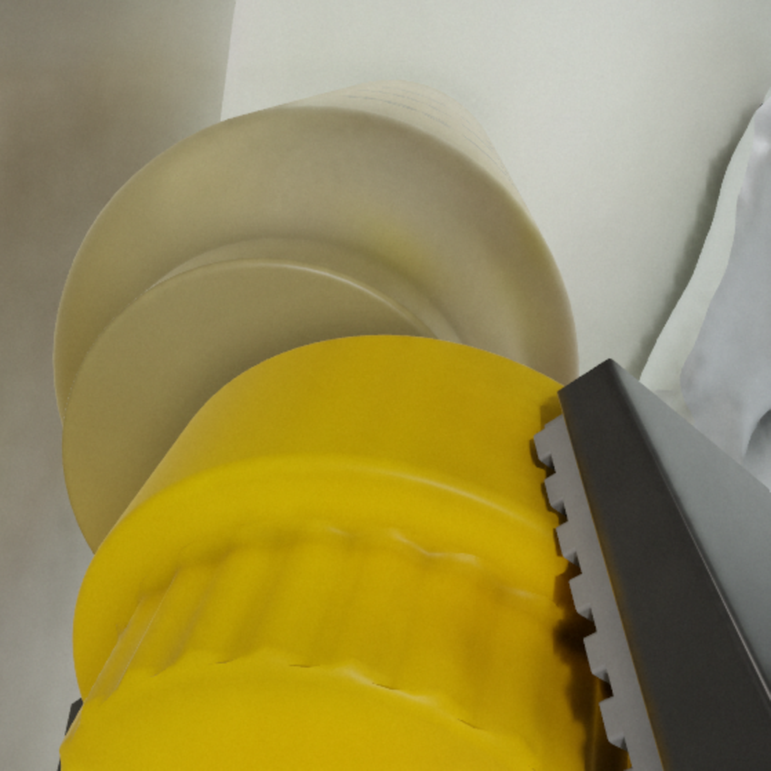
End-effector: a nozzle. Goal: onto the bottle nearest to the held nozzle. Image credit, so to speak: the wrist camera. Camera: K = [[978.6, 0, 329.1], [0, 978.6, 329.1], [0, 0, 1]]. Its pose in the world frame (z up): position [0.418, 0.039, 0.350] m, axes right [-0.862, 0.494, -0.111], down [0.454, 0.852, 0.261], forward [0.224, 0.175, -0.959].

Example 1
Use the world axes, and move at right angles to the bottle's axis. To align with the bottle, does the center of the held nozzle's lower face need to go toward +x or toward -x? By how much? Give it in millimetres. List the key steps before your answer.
Move to the right ≈ -17.2 mm, along [-0.75, 0.66, 0.00]
Move further from the camera ≈ -0.5 mm, along [0.66, 0.75, 0.00]
x: -17.2 × -0.75 + -0.5 × 0.66 = 12.6 mm
Answer: +x, 12.6 mm
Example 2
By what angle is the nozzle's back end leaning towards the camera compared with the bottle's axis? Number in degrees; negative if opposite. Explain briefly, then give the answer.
Leading end at (412, 572)
20 mm back along its center line: (367, 730)
If it were straight, that would be at (404, 696)
The difference has a component of 47.4 px further from the camera
At about 10.51 px/mm, that's 47.4 / 10.51 = 4.5 mm
Its back end leans asin(4.5 / 20) = 13° that way, so its leading end points nearer to the camera
Answer: -13
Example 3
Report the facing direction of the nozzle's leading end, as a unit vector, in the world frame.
[-0.23, -0.10, -0.97]
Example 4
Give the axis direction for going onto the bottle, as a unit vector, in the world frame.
[0.00, 0.00, -1.00]
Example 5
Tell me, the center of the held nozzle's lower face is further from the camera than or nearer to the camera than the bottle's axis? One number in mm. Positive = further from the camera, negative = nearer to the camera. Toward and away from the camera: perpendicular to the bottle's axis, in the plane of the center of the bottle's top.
0.5
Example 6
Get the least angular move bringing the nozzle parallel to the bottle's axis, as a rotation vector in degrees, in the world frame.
[6, -13, 0]
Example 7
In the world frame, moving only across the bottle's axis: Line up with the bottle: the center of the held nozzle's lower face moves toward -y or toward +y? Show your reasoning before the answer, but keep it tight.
Move to the right ≈ -17.2 mm, along [-0.75, 0.66, 0.00]
Move further from the camera ≈ -0.5 mm, along [0.66, 0.75, 0.00]
y: -17.2 × 0.66 + -0.5 × 0.75 = -11.7 mm
Answer: -y
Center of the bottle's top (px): (269, 473)
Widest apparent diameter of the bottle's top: 437 px
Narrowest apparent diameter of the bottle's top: 398 px
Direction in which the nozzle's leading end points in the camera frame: [0.26, -0.44, 0.86]
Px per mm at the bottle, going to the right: 8.8
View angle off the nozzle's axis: 42°
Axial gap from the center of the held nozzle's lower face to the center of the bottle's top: 13.3 mm
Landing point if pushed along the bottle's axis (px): (415, 513)
